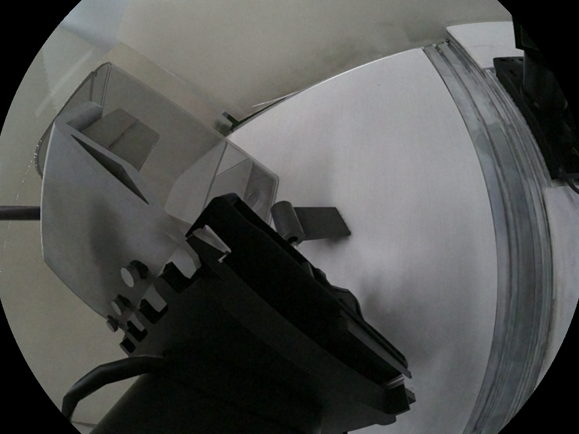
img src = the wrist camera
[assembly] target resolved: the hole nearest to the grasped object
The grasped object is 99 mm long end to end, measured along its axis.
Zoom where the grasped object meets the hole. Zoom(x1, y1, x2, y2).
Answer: zoom(250, 180, 350, 280)
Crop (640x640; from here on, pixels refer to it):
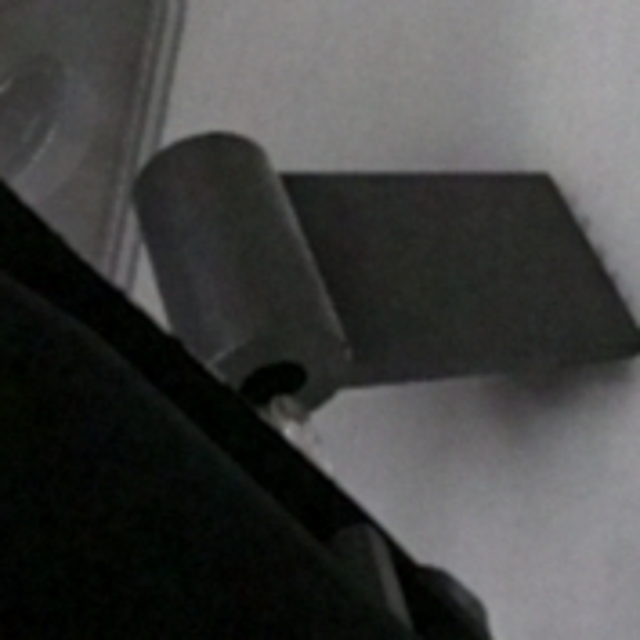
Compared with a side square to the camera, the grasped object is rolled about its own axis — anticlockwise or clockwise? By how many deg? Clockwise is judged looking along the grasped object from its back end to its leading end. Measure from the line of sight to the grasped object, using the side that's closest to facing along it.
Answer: Unclear from this view: somewhere between 38° clockwise and 2° clockwise. I'd look again from closer, or from another side.
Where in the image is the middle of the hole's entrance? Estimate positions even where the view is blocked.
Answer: (273, 384)
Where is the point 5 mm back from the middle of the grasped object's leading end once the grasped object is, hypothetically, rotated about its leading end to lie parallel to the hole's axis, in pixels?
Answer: (290, 428)
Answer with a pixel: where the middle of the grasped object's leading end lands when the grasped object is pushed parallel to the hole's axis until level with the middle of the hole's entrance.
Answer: (264, 355)
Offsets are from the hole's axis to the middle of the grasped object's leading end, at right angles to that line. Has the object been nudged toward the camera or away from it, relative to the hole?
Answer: Toward it
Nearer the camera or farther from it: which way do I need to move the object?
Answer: Farther from it.
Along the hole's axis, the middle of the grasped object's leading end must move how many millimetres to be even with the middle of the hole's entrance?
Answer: 8.1 mm
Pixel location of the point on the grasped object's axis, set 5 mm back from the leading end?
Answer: (289, 425)
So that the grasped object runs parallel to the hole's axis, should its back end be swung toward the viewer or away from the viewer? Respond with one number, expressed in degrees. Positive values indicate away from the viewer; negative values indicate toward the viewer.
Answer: 7
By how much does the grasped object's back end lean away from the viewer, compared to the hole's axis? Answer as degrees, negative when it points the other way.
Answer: -7
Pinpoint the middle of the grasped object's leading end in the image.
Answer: (280, 399)
